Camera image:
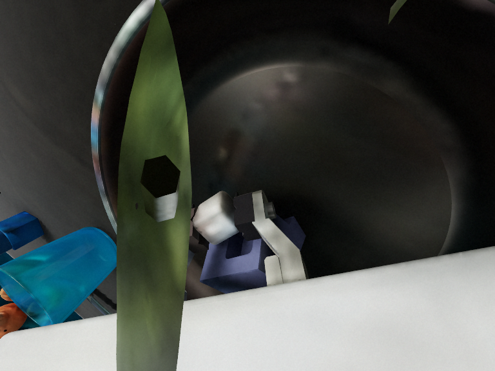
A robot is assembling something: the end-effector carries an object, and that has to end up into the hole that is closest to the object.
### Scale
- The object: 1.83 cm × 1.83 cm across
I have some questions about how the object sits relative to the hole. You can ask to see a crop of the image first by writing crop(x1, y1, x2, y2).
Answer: crop(170, 170, 270, 270)
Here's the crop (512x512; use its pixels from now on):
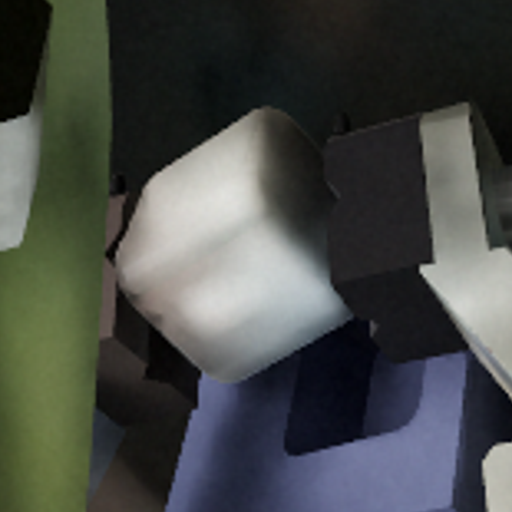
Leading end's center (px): (307, 304)
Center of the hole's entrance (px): (360, 357)
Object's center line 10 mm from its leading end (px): (243, 237)
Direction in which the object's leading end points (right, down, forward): [0.60, 0.71, 0.36]
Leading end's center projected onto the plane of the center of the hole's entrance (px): (367, 344)
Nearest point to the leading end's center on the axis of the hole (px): (299, 318)
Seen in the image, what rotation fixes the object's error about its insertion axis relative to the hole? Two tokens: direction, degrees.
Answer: clockwise 17
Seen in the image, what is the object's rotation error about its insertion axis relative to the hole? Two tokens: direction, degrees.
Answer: anticlockwise 17
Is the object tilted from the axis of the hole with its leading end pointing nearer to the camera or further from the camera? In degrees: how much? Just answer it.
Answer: Nearer, 7 degrees
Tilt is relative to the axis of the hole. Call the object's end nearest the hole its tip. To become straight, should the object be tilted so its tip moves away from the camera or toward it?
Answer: It should be tilted so its tip moves away from the camera.
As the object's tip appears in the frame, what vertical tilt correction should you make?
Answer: Tip tilted up
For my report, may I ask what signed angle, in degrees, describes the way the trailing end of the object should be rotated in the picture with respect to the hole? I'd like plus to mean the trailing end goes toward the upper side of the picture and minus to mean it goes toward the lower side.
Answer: -11°
